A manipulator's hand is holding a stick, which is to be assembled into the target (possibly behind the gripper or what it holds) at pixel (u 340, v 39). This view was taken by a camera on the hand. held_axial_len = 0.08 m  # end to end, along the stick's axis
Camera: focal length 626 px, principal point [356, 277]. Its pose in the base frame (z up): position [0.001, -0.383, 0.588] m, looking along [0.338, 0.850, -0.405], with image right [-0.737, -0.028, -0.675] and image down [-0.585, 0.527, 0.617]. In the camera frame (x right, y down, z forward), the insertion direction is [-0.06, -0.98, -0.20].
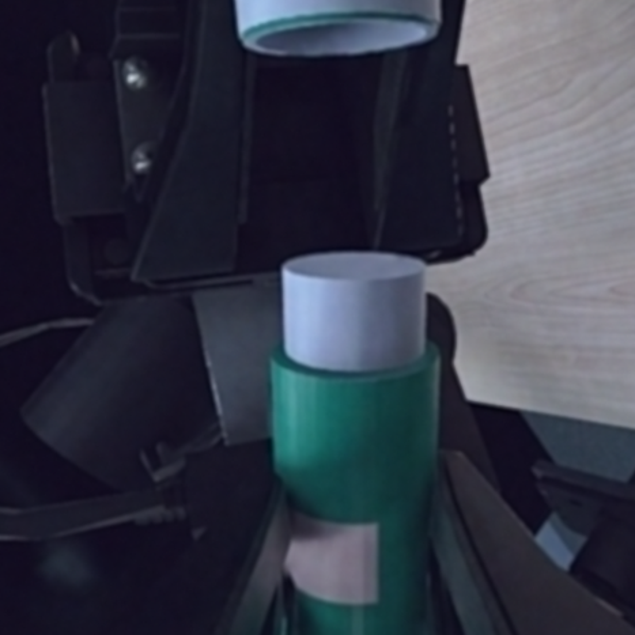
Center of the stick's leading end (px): [354, 264]
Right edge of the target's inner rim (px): [425, 34]
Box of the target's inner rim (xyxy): [255, 21, 426, 53]
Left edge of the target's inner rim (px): [255, 44]
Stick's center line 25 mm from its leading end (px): [355, 430]
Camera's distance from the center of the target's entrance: 8.4 cm
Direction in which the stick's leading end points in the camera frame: [0.00, -0.98, -0.21]
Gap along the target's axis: 29.3 mm
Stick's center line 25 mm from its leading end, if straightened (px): [364, 431]
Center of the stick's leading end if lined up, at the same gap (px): [353, 269]
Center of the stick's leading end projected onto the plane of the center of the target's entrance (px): [341, 44]
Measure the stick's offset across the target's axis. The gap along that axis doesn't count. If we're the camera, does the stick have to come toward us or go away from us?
toward us
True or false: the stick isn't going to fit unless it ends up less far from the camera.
True
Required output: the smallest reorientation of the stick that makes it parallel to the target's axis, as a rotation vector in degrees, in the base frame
[-1, -2, 2]
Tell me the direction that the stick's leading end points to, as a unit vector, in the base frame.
[0.50, -0.69, -0.52]
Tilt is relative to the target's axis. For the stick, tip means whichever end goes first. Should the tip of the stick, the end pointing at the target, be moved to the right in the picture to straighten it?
No
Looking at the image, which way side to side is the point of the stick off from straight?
Right
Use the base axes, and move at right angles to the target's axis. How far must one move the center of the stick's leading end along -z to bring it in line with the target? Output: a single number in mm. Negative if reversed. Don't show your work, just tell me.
-1.8
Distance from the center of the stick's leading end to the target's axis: 3.4 mm
